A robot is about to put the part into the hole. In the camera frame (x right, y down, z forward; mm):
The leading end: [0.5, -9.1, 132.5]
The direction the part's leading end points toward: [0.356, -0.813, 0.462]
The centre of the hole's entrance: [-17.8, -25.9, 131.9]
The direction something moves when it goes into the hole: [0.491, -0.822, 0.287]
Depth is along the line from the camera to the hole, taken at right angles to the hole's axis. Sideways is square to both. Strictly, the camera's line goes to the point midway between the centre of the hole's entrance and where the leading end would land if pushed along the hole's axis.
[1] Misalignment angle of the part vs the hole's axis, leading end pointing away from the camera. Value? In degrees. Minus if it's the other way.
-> 12
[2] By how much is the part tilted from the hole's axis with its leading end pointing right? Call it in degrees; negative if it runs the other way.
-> -5
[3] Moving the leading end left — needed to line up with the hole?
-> yes
